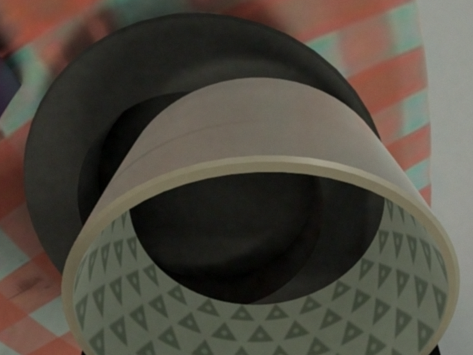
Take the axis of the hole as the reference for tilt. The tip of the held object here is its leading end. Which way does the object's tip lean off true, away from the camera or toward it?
Toward

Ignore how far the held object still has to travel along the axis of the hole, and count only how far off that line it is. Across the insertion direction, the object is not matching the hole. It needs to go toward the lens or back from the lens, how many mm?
Back from the lens, 10 mm.

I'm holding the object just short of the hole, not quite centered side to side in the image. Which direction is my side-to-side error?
Rightward.

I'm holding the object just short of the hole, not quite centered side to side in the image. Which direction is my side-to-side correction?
Leftward.
